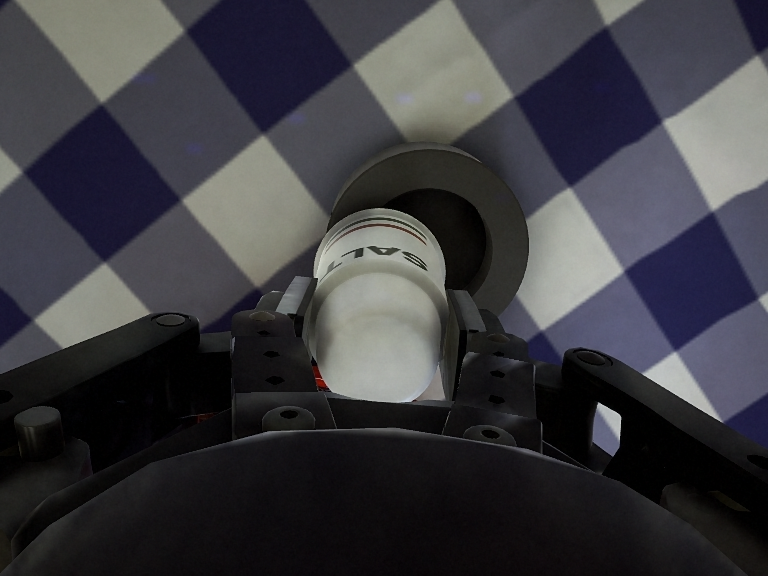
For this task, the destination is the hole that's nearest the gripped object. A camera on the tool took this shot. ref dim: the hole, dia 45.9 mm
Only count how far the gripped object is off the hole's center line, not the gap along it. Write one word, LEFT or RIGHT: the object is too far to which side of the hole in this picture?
LEFT

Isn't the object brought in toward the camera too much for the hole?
No
